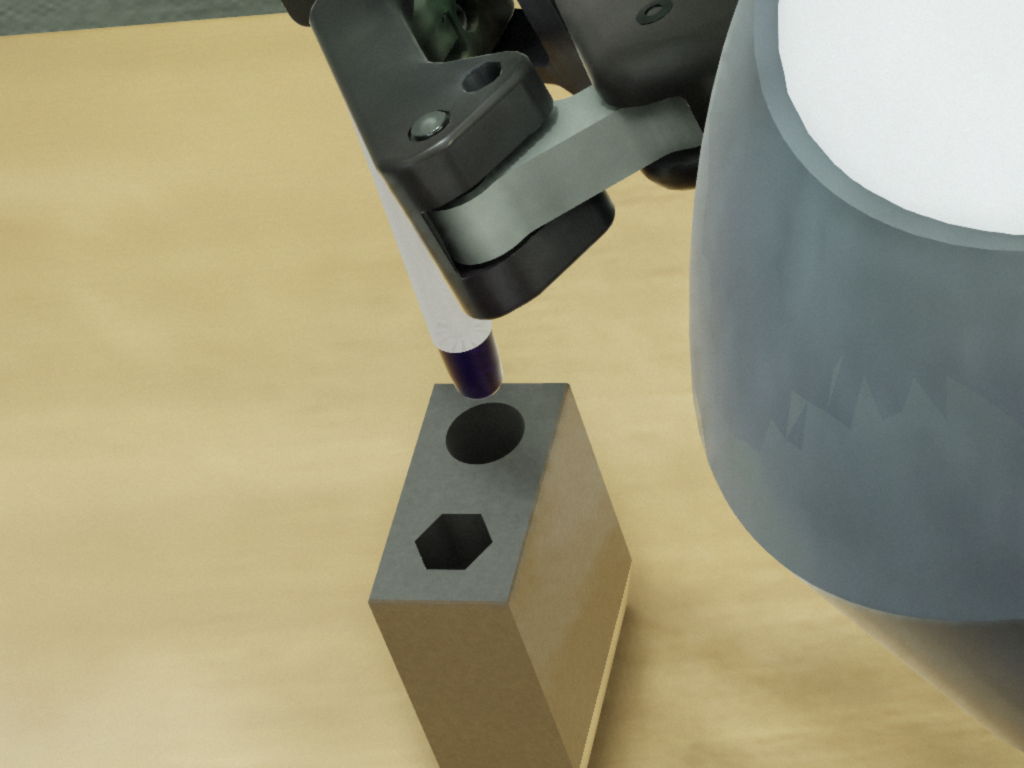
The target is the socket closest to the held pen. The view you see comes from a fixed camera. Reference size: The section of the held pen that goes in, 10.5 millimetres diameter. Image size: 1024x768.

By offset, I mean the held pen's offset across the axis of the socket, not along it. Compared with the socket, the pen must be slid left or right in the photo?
Left

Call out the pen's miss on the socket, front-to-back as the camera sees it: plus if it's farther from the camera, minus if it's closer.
-1.9 mm

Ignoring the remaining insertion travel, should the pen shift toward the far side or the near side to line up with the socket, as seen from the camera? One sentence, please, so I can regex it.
It should shift toward the far side.

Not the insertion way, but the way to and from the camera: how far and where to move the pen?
1.9 mm farther from the camera
